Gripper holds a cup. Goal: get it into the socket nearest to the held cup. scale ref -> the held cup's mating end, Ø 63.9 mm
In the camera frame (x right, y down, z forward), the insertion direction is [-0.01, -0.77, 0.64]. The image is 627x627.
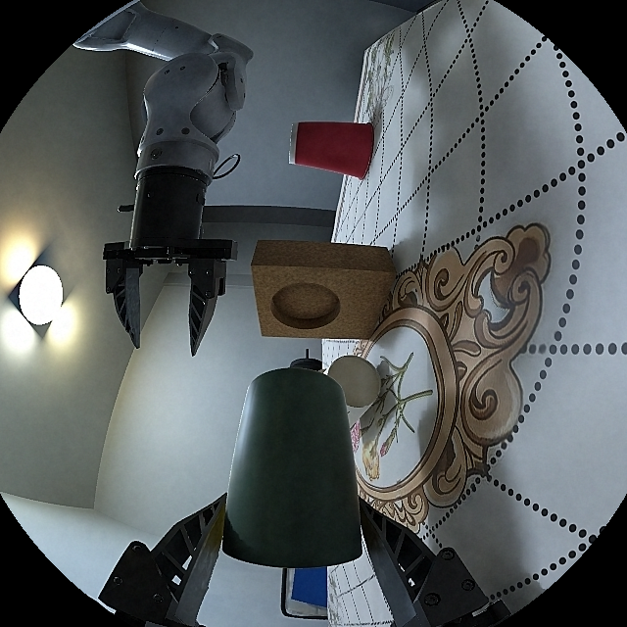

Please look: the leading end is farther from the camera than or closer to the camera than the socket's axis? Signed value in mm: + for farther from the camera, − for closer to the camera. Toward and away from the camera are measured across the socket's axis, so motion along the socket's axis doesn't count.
-18
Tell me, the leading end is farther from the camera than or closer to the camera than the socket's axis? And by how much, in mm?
18 mm closer
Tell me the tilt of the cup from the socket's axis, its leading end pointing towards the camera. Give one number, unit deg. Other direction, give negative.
-5
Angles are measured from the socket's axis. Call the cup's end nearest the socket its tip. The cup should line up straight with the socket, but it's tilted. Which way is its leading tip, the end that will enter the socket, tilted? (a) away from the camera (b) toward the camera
a
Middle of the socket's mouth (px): [305, 308]
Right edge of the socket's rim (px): [340, 309]
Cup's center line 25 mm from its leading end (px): [294, 423]
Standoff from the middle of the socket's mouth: 86 mm
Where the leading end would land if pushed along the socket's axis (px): [299, 294]
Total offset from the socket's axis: 19 mm
